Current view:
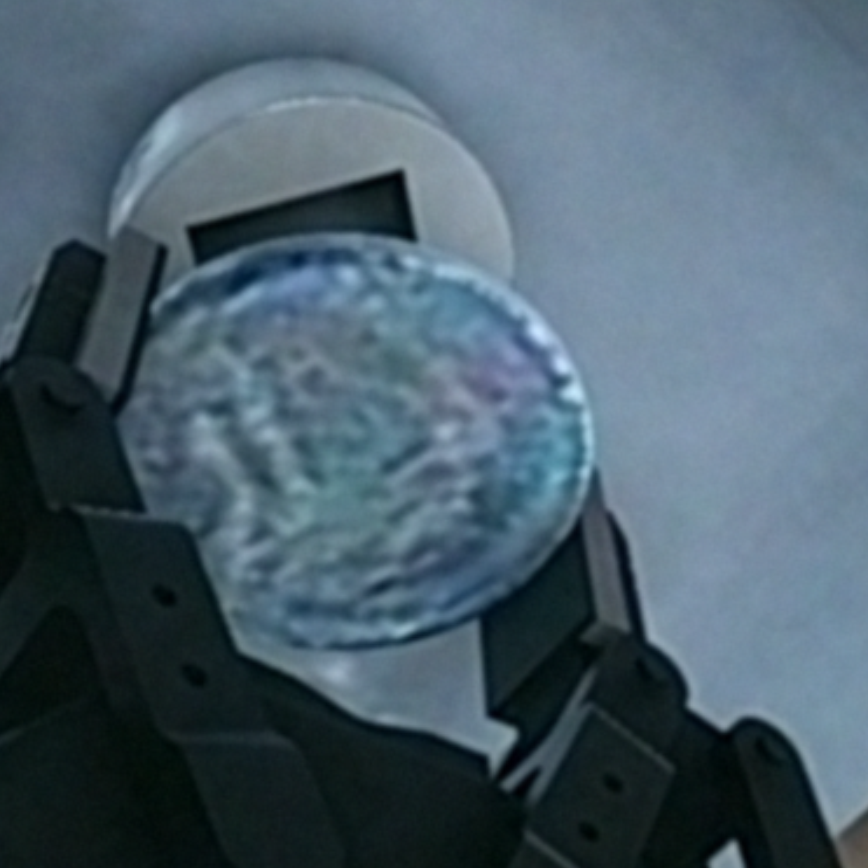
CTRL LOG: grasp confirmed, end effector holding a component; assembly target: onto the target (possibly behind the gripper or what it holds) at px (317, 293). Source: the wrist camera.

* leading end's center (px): (339, 449)
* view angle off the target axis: 31 deg

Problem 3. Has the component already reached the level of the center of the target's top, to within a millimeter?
no
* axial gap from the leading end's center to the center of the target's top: 28.2 mm
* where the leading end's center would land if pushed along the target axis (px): (299, 343)

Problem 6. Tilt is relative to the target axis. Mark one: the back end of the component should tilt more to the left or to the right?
right

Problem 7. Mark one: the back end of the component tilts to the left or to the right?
left

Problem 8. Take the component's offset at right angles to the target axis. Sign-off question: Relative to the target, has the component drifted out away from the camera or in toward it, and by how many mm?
Out away from the camera, 6.7 mm

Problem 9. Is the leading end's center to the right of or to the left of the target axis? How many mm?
5.2 mm left

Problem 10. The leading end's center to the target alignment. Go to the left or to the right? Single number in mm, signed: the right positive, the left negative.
5.2
